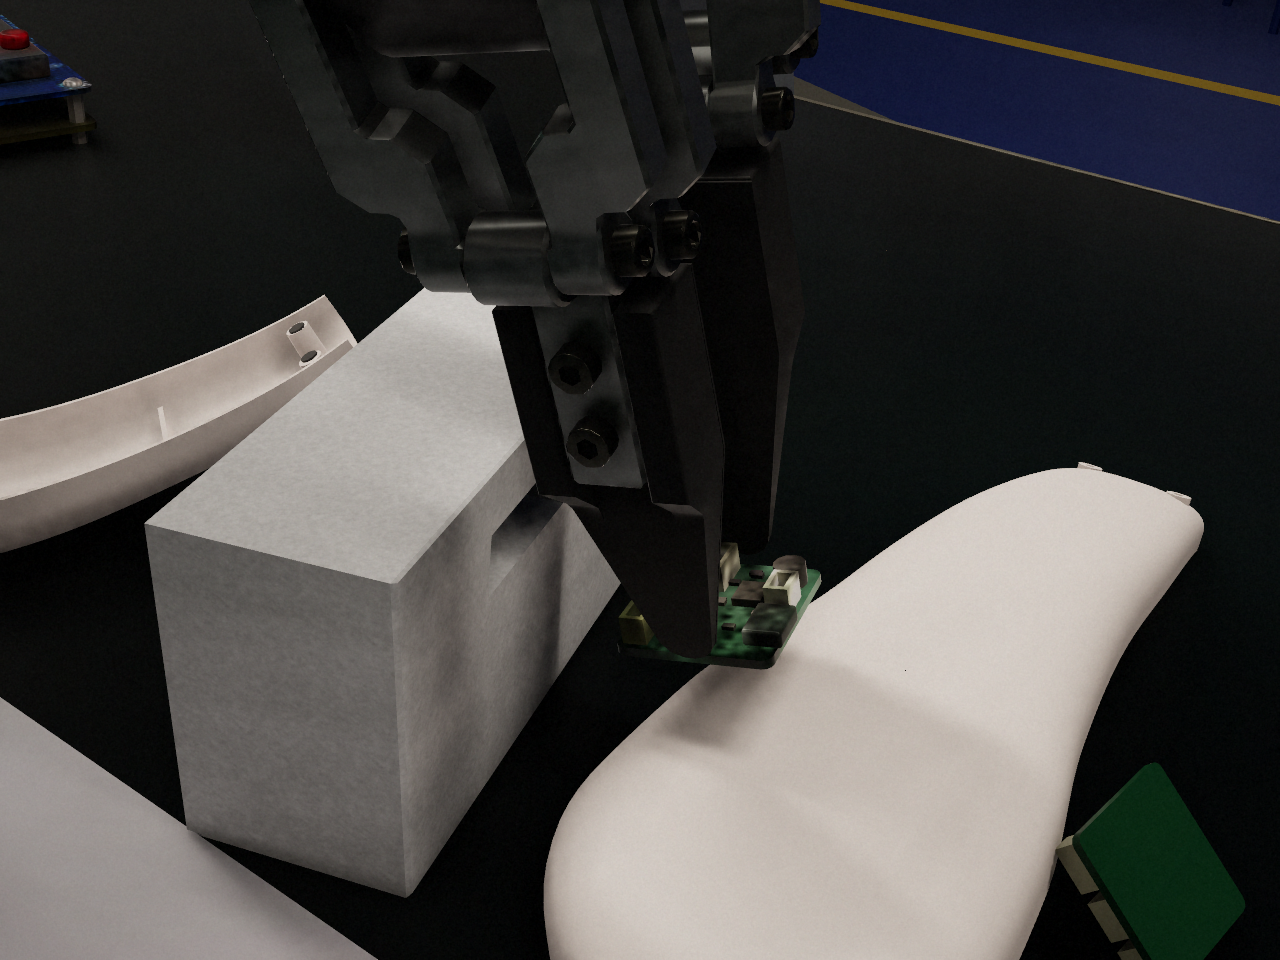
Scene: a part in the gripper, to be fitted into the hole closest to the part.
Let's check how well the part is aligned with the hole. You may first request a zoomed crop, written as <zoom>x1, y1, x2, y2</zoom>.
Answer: <zoom>340, 340, 820, 820</zoom>
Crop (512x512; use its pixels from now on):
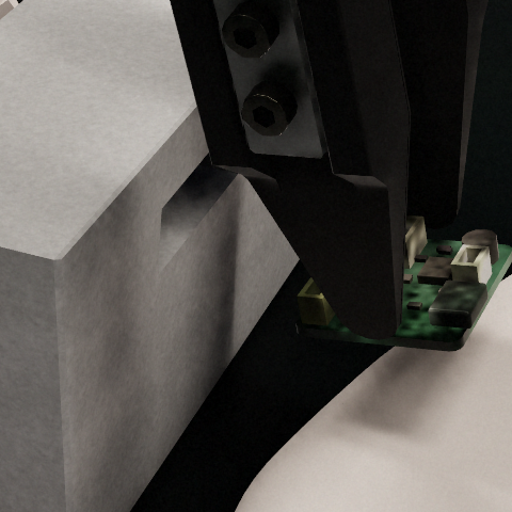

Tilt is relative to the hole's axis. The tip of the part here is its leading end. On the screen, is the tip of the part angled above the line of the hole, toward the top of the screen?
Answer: No

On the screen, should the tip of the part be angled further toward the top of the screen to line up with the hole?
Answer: Yes

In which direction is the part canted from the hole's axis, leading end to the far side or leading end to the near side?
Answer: far side

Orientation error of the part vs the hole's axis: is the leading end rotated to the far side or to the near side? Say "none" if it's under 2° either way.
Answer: far side

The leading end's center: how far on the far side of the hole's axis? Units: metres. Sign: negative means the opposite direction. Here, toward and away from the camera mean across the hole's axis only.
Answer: -0.004

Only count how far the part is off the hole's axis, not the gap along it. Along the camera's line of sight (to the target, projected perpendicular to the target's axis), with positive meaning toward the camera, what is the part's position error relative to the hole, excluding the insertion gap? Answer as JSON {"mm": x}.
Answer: {"mm": 4}

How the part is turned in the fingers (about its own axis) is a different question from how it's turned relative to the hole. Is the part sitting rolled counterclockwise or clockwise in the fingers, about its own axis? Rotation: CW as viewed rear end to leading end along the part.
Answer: clockwise
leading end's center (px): [325, 269]
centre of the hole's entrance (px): [200, 192]
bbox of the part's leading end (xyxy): [290, 211, 359, 331]
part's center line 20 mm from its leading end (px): [465, 281]
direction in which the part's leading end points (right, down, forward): [-0.91, -0.05, 0.41]
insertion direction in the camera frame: [-0.94, -0.20, 0.28]
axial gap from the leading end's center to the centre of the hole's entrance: 0.021 m
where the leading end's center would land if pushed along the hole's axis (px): [180, 235]
